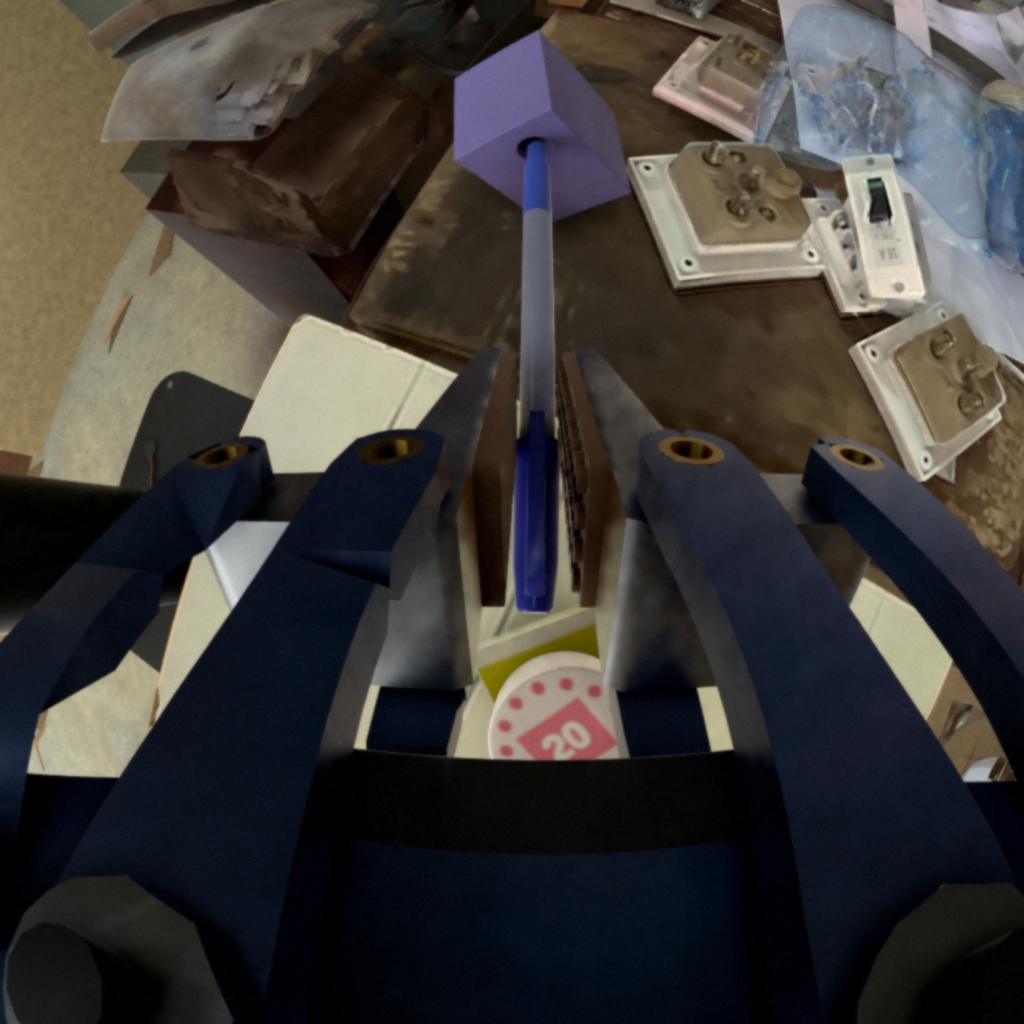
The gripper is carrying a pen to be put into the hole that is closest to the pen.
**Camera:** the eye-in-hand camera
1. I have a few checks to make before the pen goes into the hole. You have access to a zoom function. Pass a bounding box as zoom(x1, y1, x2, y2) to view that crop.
zoom(460, 70, 620, 230)
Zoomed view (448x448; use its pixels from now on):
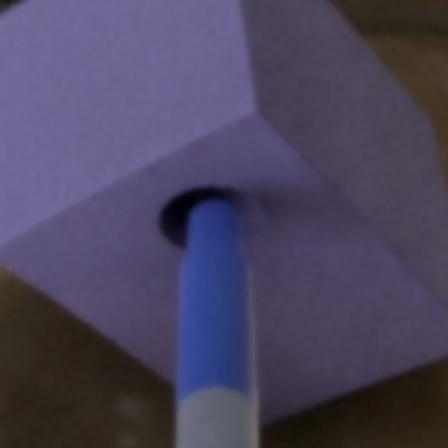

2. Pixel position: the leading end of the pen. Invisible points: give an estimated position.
[214, 214]

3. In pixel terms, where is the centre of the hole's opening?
[210, 220]

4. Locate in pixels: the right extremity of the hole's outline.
[264, 216]

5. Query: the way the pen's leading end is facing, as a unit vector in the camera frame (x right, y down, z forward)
[0.02, -0.97, 0.24]

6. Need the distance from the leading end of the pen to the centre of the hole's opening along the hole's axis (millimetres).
3.2 mm

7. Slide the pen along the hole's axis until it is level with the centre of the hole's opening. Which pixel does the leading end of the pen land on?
[212, 196]

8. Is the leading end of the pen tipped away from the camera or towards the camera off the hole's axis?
away

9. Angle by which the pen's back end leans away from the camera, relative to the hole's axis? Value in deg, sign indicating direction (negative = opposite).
-12.3

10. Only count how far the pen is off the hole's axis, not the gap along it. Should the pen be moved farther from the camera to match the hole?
Yes

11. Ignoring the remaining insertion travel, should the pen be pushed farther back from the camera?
Yes.

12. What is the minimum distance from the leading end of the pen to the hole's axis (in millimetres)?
4.4 mm
